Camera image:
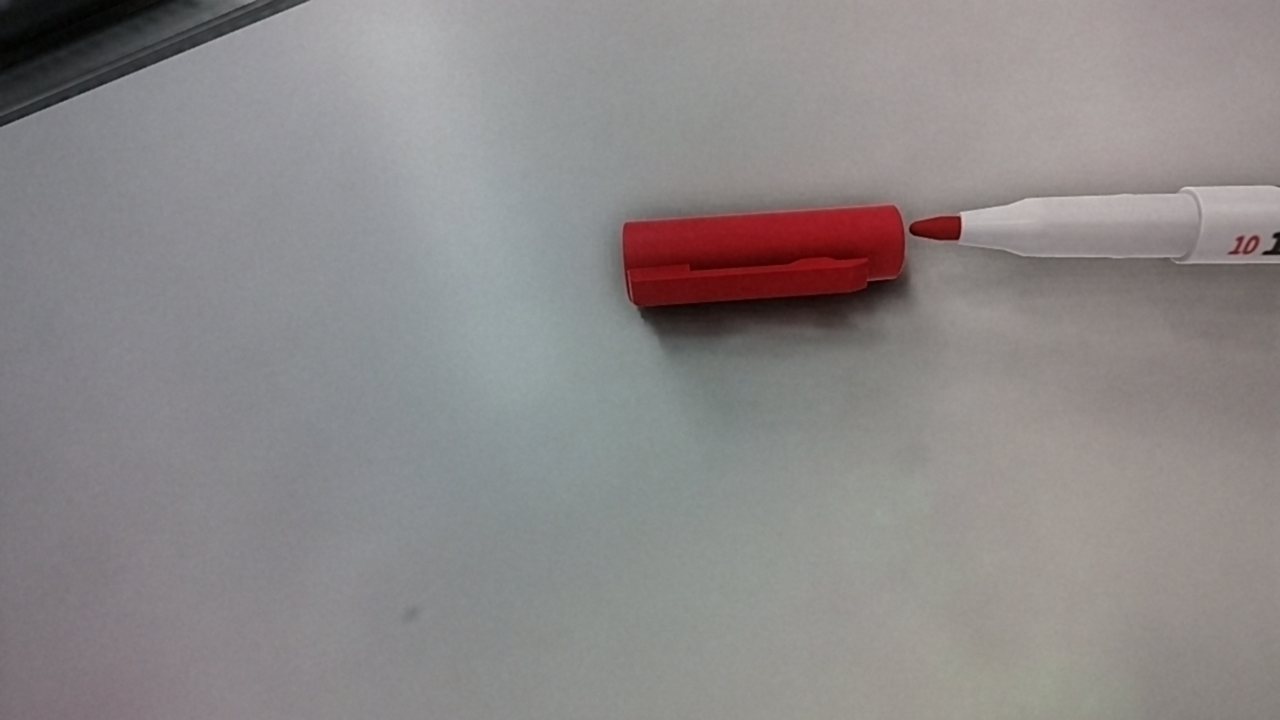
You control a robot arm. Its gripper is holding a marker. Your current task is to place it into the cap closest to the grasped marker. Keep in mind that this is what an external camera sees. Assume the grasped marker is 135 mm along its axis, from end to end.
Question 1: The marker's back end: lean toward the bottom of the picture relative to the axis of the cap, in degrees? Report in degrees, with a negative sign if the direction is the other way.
4
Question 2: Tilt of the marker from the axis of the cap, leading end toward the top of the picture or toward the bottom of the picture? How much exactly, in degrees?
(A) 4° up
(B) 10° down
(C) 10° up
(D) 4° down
A
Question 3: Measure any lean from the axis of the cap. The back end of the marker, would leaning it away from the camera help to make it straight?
Yes
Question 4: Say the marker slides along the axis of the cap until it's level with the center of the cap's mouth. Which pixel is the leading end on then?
[902, 229]
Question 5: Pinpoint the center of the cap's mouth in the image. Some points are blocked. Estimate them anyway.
[894, 241]
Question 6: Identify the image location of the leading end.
[909, 228]
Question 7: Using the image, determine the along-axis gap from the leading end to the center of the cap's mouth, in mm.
0.9 mm
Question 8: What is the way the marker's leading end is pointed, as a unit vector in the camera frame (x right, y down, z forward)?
[-0.99, -0.01, 0.15]
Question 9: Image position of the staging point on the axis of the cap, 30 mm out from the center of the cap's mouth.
[1102, 224]
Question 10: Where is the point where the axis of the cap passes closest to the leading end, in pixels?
[900, 240]
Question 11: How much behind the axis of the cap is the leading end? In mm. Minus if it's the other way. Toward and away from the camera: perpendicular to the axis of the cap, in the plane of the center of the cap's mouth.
-4.4
